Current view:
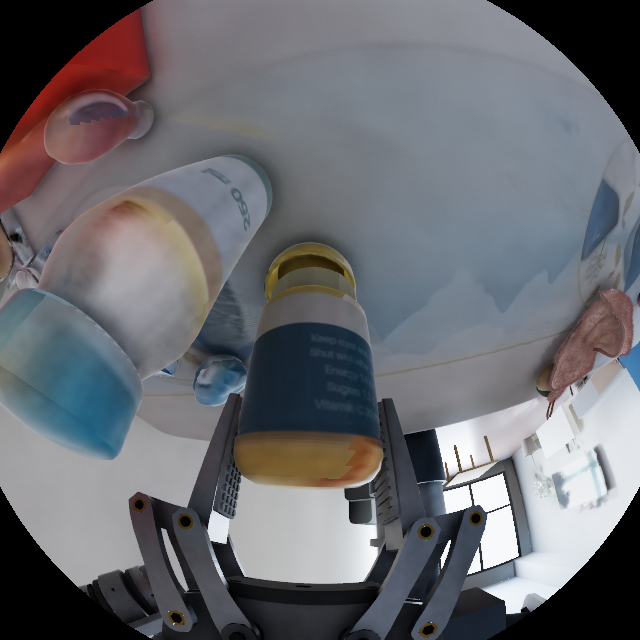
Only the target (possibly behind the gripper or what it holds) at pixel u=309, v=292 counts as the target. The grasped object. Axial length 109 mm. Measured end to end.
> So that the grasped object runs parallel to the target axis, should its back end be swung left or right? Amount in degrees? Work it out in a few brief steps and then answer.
Leading end at [313, 300]
50 mm back along its center line: [310, 369]
If it were straight, that would be at [310, 361]
The difference has a component of 0.9 px right
At about 2.02 px/mm, that's 0.9 / 2.02 = 0.4 mm
Its back end leans asin(0.4 / 50) = 0° that way
So: 0 deg
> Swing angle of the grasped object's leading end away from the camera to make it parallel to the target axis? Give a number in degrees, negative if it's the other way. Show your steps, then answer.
If it were straight, the grasped object would be seen about 37° from end-on
It's seen about 44° from end-on
Its back end leans 44 - 37 = 7° farther from the camera, so its leading end points closer to the camera
So: 7
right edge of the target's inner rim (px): [351, 295]
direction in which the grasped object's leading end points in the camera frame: [0.02, -0.75, 0.66]
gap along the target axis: 7.9 mm
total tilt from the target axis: 8 deg
